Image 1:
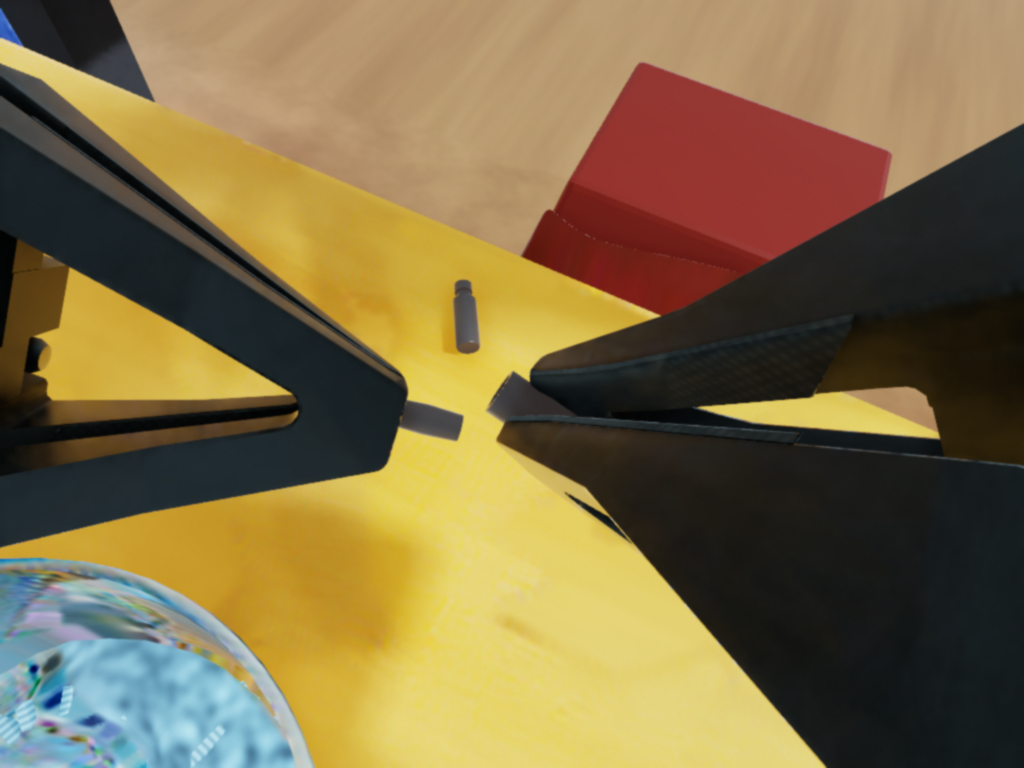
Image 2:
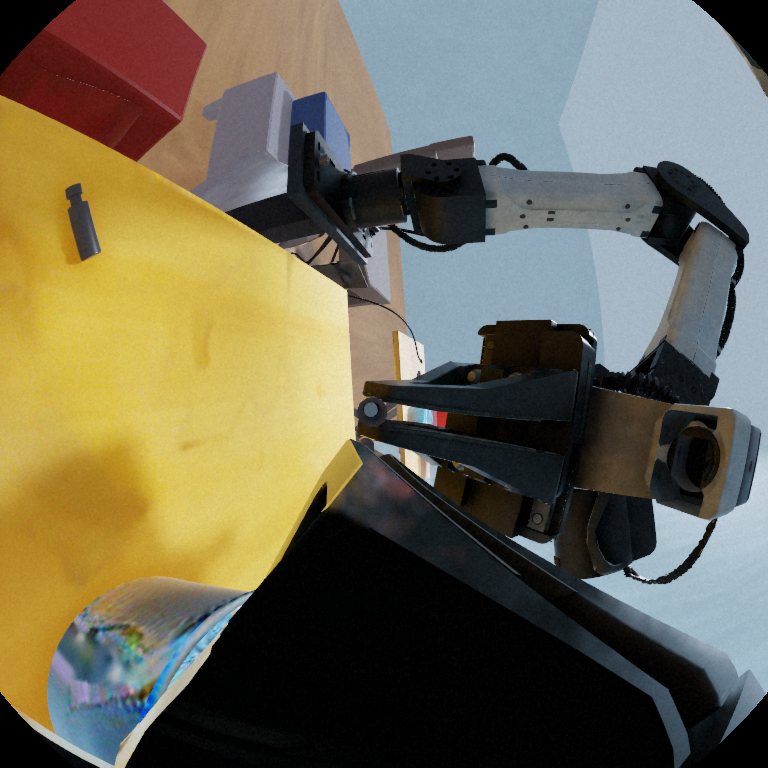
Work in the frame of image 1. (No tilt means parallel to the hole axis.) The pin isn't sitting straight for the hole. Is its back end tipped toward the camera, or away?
Toward
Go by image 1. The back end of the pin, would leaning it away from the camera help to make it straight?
Yes
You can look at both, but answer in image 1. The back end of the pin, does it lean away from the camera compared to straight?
No
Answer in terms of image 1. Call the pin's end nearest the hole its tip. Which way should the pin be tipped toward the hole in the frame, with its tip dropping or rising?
dropping
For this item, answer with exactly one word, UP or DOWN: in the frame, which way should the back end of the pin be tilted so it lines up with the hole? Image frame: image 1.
UP
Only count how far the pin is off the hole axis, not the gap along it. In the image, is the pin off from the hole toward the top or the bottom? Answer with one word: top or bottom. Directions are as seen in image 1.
bottom
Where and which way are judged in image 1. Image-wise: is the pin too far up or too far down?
Too far down
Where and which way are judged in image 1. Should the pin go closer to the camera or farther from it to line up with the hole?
Farther
